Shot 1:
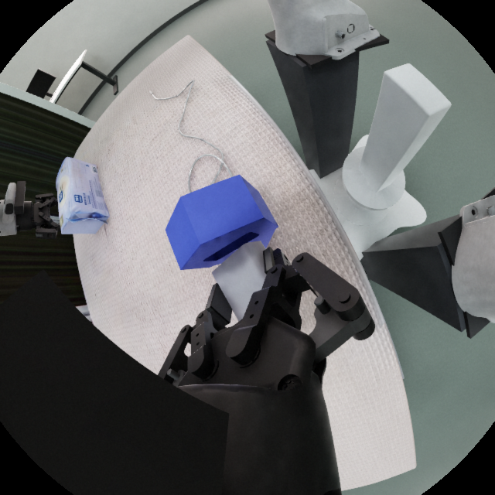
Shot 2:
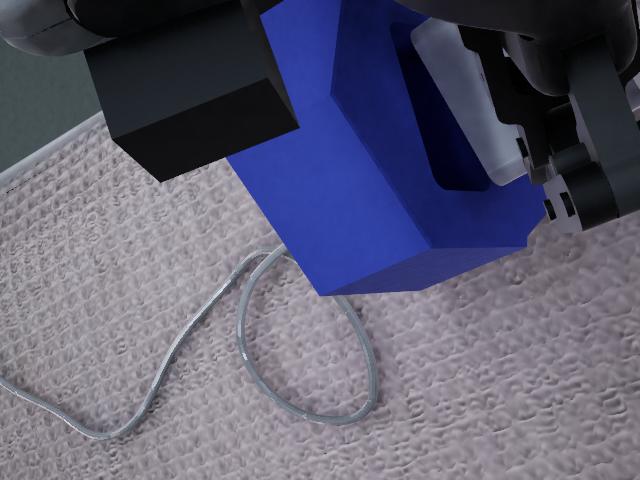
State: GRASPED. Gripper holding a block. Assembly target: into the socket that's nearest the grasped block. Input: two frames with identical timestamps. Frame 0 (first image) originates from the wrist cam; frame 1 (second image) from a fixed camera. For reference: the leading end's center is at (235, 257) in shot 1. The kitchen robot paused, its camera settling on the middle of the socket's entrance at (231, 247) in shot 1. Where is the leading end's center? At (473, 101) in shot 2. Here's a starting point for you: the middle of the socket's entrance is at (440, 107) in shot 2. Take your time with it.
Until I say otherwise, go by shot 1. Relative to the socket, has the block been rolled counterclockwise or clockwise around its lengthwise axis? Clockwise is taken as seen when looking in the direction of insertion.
counterclockwise
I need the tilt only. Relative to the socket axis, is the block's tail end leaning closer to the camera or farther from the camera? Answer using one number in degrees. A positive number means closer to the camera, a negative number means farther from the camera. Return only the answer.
3.3
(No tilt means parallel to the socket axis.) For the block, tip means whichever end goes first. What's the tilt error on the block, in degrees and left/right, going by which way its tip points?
4.1° left
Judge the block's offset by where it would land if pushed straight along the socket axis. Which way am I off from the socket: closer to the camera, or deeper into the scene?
Deeper into the scene.
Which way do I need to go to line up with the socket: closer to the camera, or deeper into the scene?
Closer to the camera.
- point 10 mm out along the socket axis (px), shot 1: (236, 258)
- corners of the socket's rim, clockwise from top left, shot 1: (201, 261), (249, 231), (260, 234), (216, 260)
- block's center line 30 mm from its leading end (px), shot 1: (252, 287)
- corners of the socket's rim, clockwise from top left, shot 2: (386, 19), (443, 30), (493, 192), (437, 189)
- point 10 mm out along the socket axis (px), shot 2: (468, 92)
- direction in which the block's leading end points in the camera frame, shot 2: [-0.68, 0.42, 0.60]
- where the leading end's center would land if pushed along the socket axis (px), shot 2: (448, 113)
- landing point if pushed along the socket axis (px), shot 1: (231, 248)
